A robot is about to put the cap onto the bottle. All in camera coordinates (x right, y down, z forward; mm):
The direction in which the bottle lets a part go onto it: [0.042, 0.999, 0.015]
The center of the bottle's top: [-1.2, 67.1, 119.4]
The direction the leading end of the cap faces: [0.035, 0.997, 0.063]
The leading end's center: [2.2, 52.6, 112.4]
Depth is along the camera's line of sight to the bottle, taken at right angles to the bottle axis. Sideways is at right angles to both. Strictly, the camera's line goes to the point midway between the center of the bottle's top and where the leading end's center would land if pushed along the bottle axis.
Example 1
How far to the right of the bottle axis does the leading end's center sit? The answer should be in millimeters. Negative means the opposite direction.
3.9
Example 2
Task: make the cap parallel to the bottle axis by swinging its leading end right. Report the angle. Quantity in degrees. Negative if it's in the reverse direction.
0.4
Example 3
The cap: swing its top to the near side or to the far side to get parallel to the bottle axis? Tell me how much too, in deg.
2.8° to the far side
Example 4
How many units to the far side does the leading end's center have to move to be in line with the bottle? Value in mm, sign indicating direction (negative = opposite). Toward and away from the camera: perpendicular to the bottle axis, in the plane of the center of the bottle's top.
6.8
